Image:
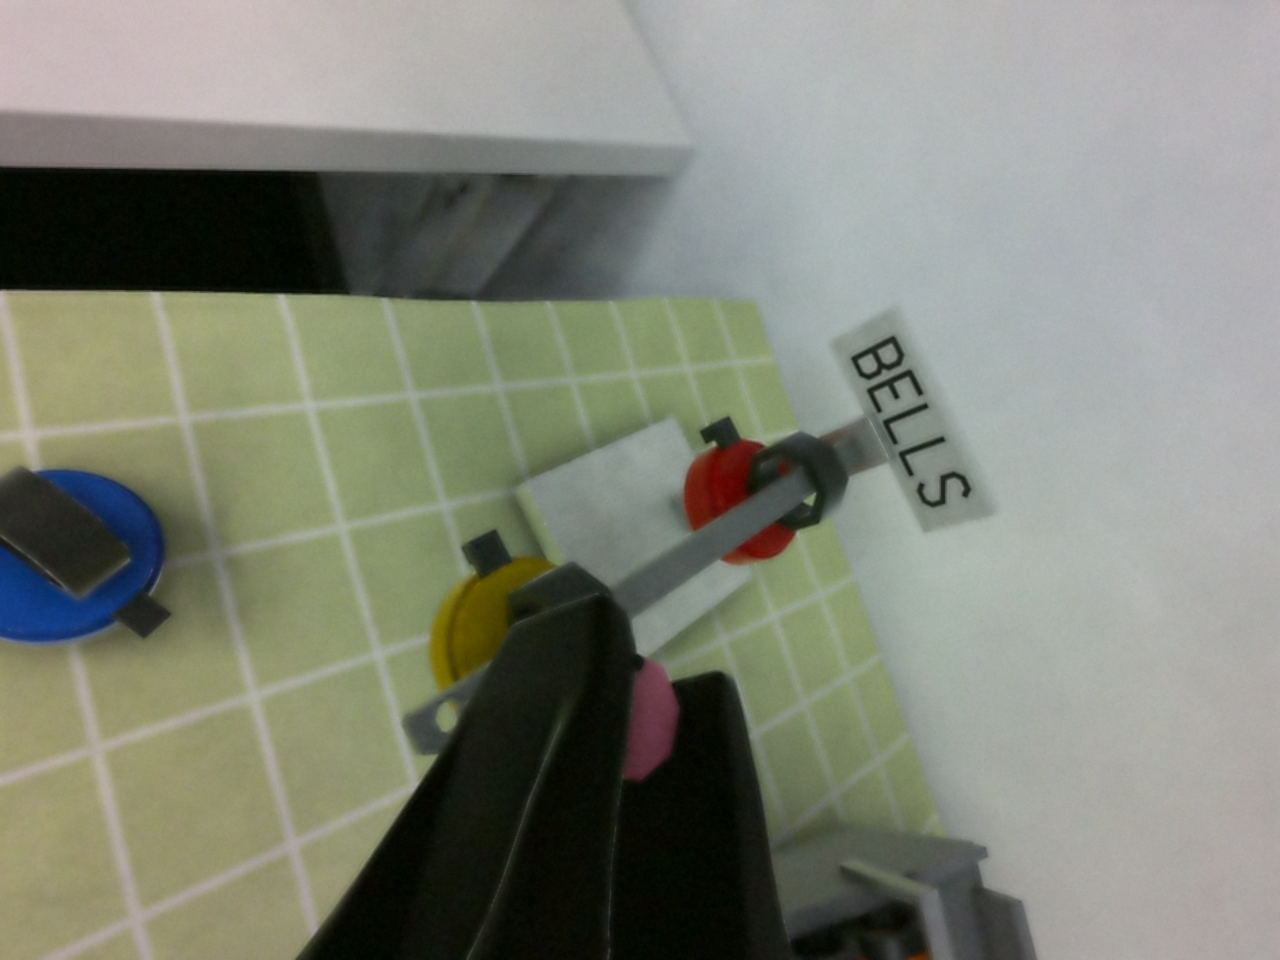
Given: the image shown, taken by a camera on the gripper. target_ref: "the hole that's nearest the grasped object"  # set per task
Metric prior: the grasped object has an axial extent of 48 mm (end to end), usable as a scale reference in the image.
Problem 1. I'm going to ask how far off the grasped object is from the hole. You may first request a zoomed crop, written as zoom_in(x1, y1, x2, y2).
zoom_in(350, 640, 480, 770)
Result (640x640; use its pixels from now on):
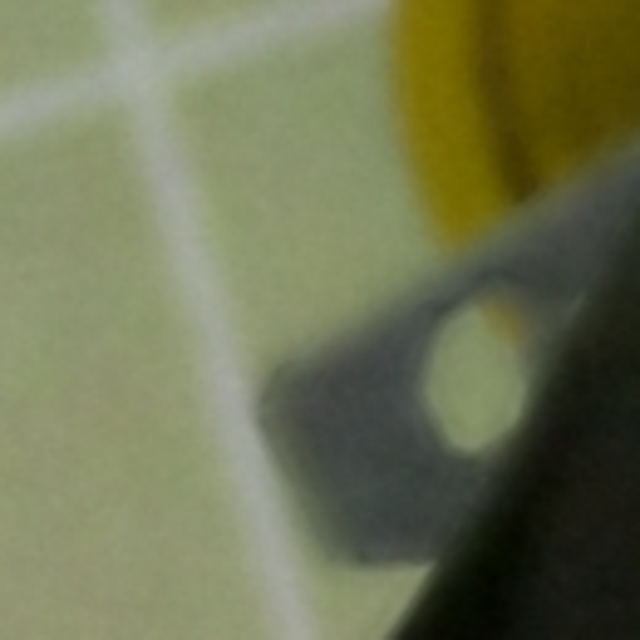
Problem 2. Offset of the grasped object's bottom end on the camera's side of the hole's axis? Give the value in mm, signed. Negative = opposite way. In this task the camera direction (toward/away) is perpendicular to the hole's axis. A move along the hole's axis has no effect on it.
3.5
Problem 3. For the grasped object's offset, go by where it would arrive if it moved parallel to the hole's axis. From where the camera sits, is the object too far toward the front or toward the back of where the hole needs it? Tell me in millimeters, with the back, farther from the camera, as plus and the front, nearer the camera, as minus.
-3.5 mm
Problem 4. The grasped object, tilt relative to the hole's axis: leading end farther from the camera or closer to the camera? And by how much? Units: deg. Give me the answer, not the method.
7° closer
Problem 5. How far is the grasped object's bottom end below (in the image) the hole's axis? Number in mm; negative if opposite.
-0.6
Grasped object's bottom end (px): [542, 356]
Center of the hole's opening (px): [510, 374]
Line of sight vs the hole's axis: 20°
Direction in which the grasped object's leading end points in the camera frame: [-0.67, 0.24, 0.70]
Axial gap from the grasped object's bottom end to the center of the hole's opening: 12.6 mm
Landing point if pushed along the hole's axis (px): [424, 361]
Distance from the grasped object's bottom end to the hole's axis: 3.6 mm
